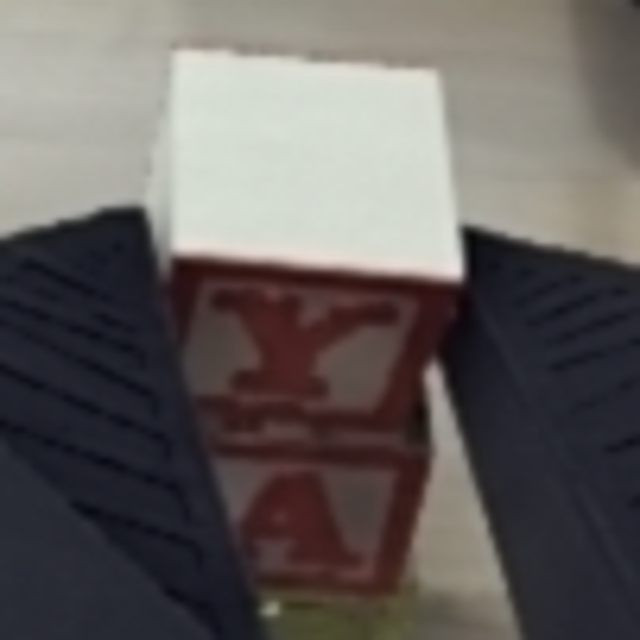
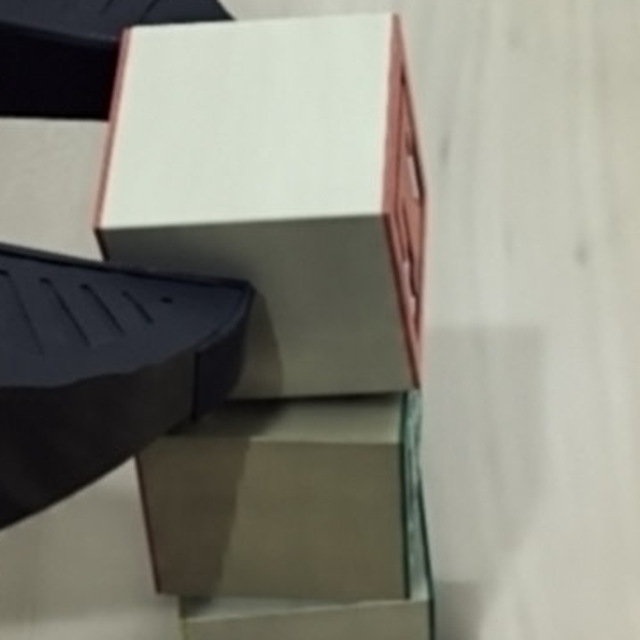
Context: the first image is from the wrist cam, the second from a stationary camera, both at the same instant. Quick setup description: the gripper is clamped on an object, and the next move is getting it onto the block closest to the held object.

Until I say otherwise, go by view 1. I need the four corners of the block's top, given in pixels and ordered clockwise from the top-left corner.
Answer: [171, 241], [414, 256], [437, 456], [168, 437]
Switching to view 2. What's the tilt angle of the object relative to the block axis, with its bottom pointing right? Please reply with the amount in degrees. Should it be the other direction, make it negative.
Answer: 6
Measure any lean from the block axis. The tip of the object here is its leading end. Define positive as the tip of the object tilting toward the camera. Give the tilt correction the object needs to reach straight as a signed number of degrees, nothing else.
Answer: 3
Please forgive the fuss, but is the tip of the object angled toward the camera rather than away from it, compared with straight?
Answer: No
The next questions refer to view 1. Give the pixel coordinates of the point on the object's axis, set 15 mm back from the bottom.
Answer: [287, 237]
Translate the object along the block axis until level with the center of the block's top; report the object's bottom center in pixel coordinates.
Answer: [262, 332]
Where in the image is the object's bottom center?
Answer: [264, 315]
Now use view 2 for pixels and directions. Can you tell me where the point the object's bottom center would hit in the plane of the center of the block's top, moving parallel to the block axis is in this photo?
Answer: [294, 314]
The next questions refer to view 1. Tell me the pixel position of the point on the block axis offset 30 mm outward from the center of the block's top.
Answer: [328, 161]
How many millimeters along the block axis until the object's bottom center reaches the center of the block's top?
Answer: 3.1 mm
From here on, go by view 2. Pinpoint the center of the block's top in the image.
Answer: [279, 339]
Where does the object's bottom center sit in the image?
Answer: [293, 295]
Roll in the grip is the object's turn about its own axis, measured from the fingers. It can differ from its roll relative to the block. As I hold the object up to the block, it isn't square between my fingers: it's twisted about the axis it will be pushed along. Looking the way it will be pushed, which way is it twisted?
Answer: Clockwise
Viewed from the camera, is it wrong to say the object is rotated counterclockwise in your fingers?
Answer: Yes
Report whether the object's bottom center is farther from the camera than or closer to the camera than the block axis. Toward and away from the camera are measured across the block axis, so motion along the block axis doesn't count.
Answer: farther
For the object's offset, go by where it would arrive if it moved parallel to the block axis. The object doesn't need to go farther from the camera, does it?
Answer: No, it doesn't.
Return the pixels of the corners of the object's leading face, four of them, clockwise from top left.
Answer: [174, 207], [428, 193], [420, 391], [148, 404]
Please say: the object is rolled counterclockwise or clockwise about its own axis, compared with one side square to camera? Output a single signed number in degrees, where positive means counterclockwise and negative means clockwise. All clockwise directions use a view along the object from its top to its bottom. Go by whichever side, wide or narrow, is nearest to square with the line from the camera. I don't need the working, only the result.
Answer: -14
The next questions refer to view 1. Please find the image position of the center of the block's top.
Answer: [296, 343]
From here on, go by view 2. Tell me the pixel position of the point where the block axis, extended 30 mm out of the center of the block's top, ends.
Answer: [262, 143]
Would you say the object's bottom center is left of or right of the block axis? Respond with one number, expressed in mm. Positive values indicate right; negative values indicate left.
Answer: 1.9
